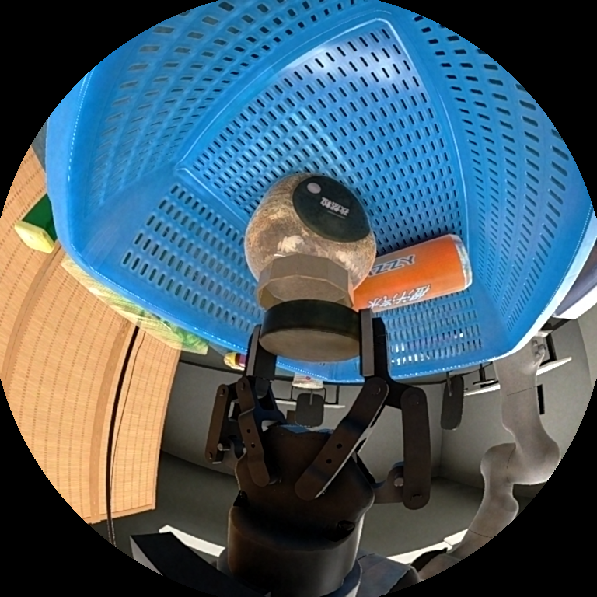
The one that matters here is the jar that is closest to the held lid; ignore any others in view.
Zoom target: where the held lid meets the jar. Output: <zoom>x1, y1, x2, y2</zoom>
<zoom>190, 210, 410, 430</zoom>
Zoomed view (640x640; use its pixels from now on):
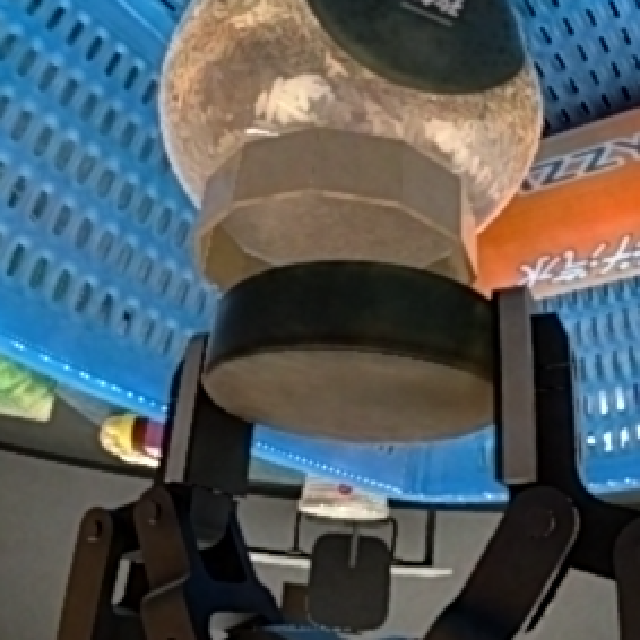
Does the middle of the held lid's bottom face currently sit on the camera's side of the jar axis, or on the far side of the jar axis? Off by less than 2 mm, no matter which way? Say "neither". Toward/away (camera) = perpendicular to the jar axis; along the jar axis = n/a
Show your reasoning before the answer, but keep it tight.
Leading end at (361, 333), jar at (331, 275)
Gap along the axis ≈ 5.9 mm
Pushed straight on, it lands at (363, 309)
Its miss has a component of 31.1 px away from the camera
Scale that way ≈ 2.11 px/mm
Offset = 31.1 / 2.11 = 14.7 mm
Answer: far side
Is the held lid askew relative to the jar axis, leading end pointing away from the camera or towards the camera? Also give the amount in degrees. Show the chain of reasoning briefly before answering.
Leading end at (361, 333)
10 mm back along its center line: (358, 375)
If it were straight, that would be at (358, 375)
The difference has a component of 0.2 px towards the camera
At about 1.56 px/mm, that's 0.2 / 1.56 = 0.1 mm
Its back end leans asin(0.1 / 10) = 1° that way, so its leading end points away from the camera
Answer: away, 1°
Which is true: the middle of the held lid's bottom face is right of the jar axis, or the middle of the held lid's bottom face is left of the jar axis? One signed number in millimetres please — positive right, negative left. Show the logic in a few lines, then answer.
Leading end at (361, 333), jar at (331, 275)
Gap along the axis ≈ 5.9 mm
Pushed straight on, it lands at (363, 309)
Its miss has a component of 34.8 px right
Scale that way ≈ 4.63 px/mm
Offset = 34.8 / 4.63 = 7.5 mm
Answer: 7.5
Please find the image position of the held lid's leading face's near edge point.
(373, 256)
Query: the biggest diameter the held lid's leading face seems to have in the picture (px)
295 px
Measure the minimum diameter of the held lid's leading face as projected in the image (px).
126 px
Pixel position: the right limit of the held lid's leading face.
(505, 344)
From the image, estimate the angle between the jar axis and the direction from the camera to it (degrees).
61°
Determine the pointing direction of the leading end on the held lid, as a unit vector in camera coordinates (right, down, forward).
[0.10, -0.85, 0.51]
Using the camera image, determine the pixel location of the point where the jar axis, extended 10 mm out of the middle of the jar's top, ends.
(327, 319)
